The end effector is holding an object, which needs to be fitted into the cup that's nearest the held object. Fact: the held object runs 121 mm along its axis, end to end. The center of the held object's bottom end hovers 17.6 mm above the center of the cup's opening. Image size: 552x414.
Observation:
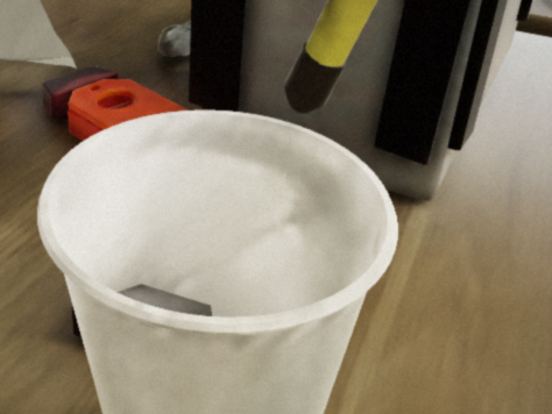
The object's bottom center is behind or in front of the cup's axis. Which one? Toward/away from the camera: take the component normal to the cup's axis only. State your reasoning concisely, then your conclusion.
Bottom at (300, 103), cup at (216, 199)
Gap along the axis ≈ 17.6 mm
Pushed straight in, it lands at (292, 166)
Its miss has a component of 40.0 px away from the viewer
Scale that way ≈ 2.08 px/mm
Offset = 40.0 / 2.08 = 19.2 mm
=> Behind
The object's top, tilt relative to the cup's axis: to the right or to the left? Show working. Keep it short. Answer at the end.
Bottom at (300, 103)
20 mm back along its center line: (336, 30)
If it were straight, that would be at (309, 23)
The difference has a component of 27.5 px to the right
At about 4.36 px/mm, that's 27.5 / 4.36 = 6.3 mm
Its top leans asin(6.3 / 20) = 18° that way, so its bottom points to the left
=> Right
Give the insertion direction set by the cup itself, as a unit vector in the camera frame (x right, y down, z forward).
[-0.05, 0.79, 0.62]
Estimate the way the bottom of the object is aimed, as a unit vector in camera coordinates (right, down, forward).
[-0.36, 0.71, 0.61]
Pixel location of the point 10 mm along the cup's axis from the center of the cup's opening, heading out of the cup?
(218, 163)
